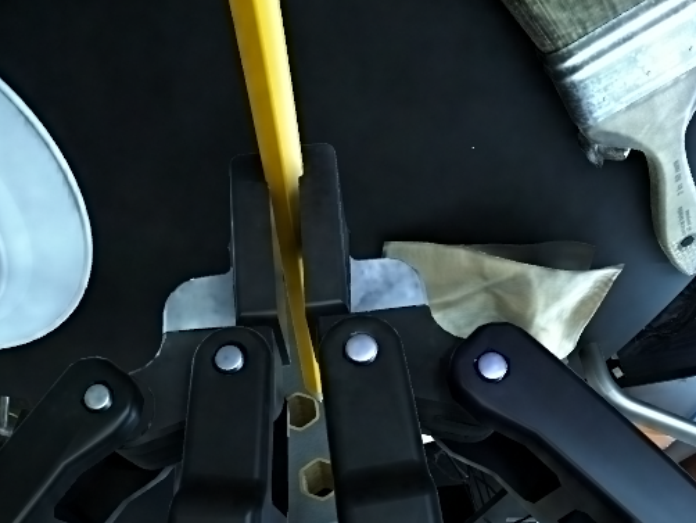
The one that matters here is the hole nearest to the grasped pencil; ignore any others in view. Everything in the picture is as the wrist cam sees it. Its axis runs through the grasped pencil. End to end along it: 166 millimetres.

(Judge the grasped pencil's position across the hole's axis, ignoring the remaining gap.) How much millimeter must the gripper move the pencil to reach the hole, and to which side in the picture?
7.3 mm to the left
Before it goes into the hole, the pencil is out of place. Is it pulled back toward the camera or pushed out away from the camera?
Pulled back
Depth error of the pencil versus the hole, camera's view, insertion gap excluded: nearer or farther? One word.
nearer
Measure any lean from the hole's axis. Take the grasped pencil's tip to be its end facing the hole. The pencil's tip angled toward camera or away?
away
